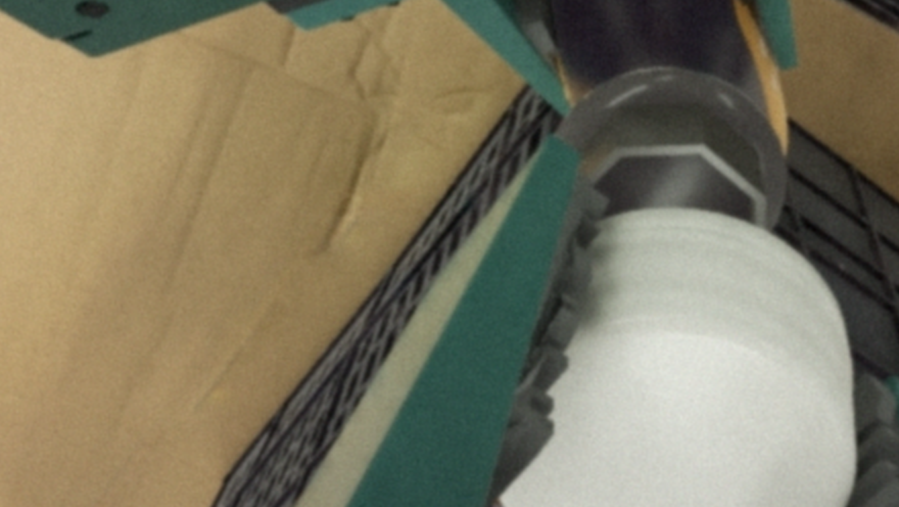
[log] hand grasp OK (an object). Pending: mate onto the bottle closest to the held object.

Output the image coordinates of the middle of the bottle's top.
(665, 237)
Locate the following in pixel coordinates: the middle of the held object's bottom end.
(678, 347)
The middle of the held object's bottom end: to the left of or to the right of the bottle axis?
Right
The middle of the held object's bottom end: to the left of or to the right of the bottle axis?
Right
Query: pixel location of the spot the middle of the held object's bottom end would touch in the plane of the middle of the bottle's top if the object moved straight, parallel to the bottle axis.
(679, 194)
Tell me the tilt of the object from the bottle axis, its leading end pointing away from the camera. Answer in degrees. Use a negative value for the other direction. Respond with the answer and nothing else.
-3
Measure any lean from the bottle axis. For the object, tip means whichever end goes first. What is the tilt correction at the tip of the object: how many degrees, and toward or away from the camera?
3° away from the camera
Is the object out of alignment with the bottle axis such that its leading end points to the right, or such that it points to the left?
Right
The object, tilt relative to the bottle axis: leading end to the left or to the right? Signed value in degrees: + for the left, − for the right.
-4
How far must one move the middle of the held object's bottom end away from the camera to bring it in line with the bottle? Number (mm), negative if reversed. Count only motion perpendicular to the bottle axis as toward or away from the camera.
7
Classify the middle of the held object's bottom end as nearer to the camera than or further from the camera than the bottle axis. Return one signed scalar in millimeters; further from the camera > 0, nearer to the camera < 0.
-7
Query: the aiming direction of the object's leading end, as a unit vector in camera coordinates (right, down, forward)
[0.11, -0.49, 0.87]
